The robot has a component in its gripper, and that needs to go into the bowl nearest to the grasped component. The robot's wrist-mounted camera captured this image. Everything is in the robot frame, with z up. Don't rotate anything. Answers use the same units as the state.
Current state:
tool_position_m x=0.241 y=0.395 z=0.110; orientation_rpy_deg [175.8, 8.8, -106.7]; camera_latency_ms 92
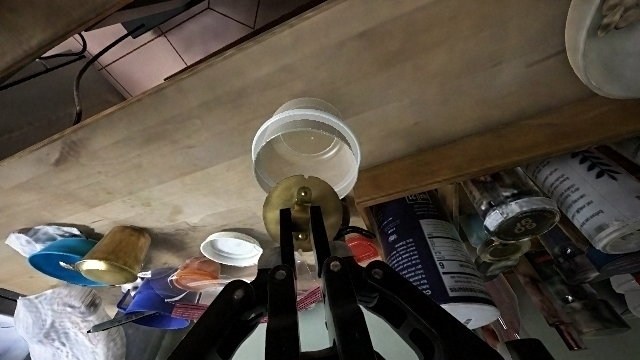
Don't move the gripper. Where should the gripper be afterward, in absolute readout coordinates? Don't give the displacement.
x=0.241 y=0.395 z=0.110

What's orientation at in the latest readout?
[175.8, 8.8, -106.7]

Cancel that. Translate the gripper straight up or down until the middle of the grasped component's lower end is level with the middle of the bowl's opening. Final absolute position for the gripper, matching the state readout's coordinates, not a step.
x=0.241 y=0.395 z=0.078
